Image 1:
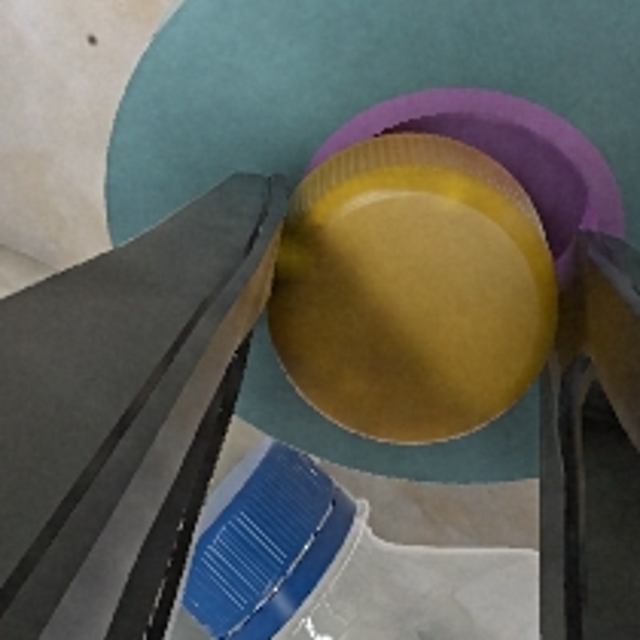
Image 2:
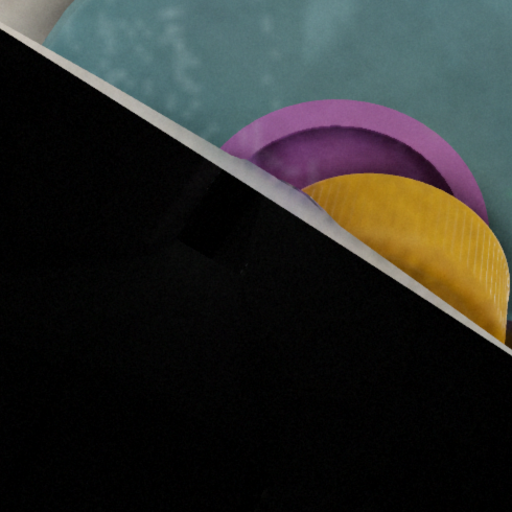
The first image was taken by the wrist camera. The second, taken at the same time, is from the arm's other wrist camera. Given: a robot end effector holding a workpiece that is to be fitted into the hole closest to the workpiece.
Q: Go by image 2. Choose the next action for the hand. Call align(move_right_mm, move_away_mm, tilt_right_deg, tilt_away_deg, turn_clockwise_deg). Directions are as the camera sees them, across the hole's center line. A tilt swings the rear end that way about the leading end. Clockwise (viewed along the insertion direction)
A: align(-5.1, -1.6, 10, -13, 0)
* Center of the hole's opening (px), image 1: (456, 231)
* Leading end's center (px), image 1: (408, 265)
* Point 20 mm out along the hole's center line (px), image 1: (461, 365)
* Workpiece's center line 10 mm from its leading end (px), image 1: (413, 308)
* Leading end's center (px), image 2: (381, 279)
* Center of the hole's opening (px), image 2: (338, 248)
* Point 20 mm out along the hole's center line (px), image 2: (335, 335)
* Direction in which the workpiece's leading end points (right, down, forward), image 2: [0.14, -0.63, 0.76]
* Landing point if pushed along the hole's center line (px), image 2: (379, 259)
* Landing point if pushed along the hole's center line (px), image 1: (409, 235)
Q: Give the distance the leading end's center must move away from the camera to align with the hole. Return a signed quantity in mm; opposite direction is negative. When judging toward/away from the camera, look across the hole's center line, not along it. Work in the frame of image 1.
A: -0.6
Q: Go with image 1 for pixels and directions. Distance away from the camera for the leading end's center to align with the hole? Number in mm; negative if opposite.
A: -0.6
